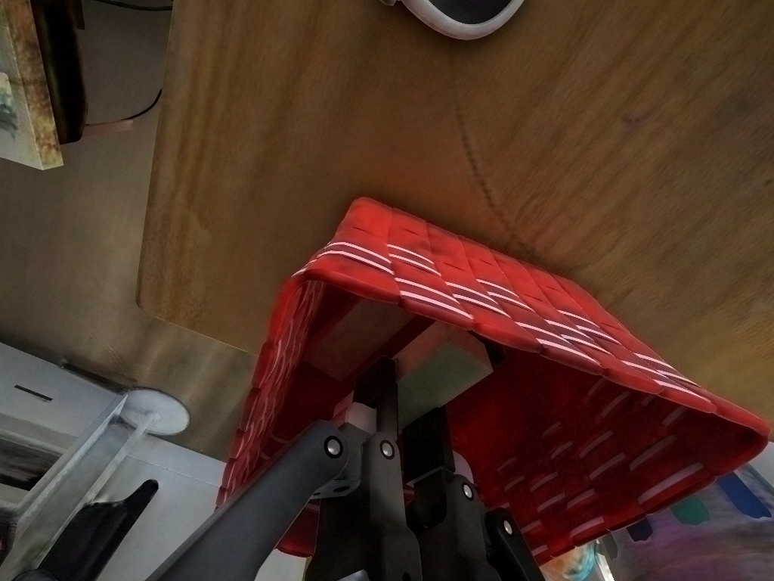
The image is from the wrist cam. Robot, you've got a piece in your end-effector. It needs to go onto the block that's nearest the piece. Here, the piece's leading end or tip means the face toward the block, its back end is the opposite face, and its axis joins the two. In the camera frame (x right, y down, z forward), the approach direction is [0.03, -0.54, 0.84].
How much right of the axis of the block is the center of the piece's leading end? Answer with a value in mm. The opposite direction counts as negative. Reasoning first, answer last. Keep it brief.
Leading end at [403, 377], block at [364, 331]
Gap along the axis ≈ 18.2 mm
Pushed straight on, it lands at [402, 349]
Its miss has a component of 39.3 px right
Scale that way ≈ 2.02 px/mm
Offset = 39.3 / 2.02 = 19.5 mm
Answer: 19.5
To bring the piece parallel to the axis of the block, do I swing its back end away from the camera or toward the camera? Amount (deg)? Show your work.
Leading end at [403, 377]
10 mm back along its center line: [403, 395]
If it were straight, that would be at [403, 395]
The difference has a component of 0.2 px away from the camera
At about 1.55 px/mm, that's 0.2 / 1.55 = 0.1 mm
Its back end leans asin(0.1 / 10) = 1° that way, so its leading end points toward the camera
Answer: 1° toward
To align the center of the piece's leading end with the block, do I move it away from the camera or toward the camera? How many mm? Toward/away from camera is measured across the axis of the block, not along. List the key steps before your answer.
Leading end at [403, 377], block at [364, 331]
Gap along the axis ≈ 18.2 mm
Pushed straight on, it lands at [402, 349]
Its miss has a component of 16.2 px away from the camera
Scale that way ≈ 1.53 px/mm
Offset = 16.2 / 1.53 = 10.6 mm
Answer: 10.6 mm toward
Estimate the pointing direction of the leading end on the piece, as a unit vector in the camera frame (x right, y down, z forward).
[0.03, -0.55, 0.84]
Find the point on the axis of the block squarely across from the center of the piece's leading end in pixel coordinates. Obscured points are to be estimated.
[360, 358]
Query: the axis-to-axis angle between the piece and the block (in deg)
1
